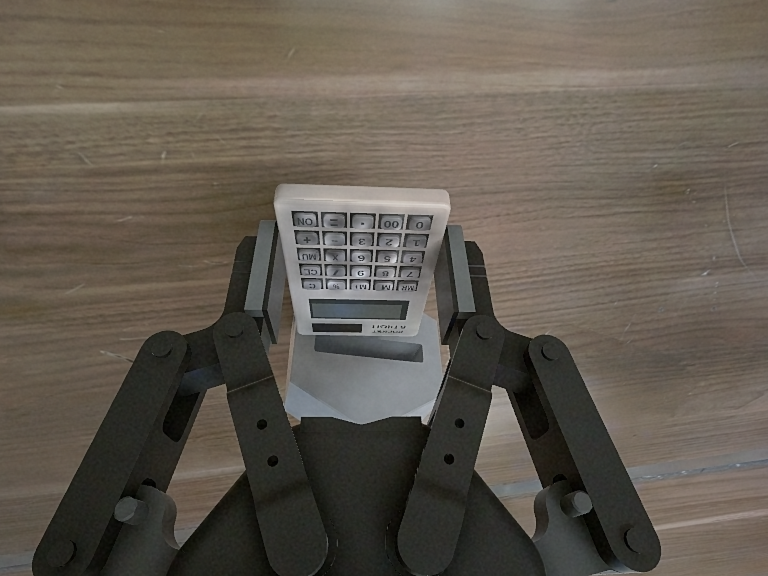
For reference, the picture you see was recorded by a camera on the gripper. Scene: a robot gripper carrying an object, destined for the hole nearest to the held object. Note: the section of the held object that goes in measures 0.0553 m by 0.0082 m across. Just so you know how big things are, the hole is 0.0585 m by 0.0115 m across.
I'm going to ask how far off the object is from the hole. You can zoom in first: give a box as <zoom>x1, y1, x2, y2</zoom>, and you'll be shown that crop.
<zoom>180, 140, 500, 460</zoom>
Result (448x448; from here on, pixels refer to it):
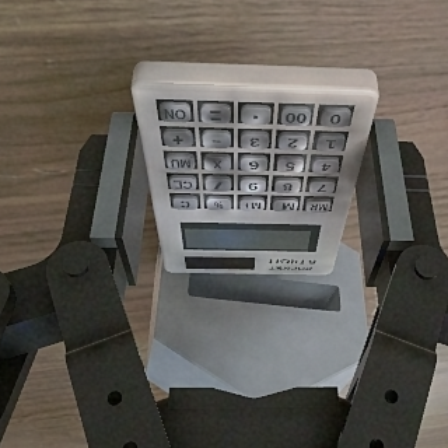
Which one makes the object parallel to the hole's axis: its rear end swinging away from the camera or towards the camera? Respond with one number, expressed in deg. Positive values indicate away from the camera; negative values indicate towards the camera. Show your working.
Leading end at (249, 264)
50 mm back along its center line: (252, 174)
If it were straight, that would be at (287, 170)
The difference has a component of 15.5 px towards the camera
At about 2.77 px/mm, that's 15.5 / 2.77 = 5.6 mm
Its rear end leans asin(5.6 / 50) = 6° that way, so its leading end points away from the camera
=> 6
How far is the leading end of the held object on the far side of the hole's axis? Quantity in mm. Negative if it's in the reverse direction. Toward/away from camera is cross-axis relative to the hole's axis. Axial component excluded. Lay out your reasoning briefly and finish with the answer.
Leading end at (249, 264), hole at (266, 290)
Gap along the axis ≈ 27.0 mm
Pushed straight in, it lands at (234, 302)
Its miss has a component of 23.6 px towards the camera
Scale that way ≈ 2.34 px/mm
Offset = 23.6 / 2.34 = 10.1 mm
=> -10.1
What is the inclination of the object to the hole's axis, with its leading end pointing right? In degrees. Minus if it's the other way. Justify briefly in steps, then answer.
Leading end at (249, 264)
50 mm back along its center line: (252, 174)
If it were straight, that would be at (287, 170)
The difference has a component of 29.7 px left
At about 3.7 px/mm, that's 29.7 / 3.7 = 8.0 mm
Its rear end leans asin(8.0 / 50) = 9° that way, so its leading end points right
=> 9
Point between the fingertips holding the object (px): (254, 147)
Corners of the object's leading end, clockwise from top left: (167, 253), (329, 255), (331, 276), (165, 273)
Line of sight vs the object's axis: 29°
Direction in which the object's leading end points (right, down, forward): [-0.07, 0.56, 0.83]
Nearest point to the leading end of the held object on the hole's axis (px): (284, 253)
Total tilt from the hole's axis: 11°
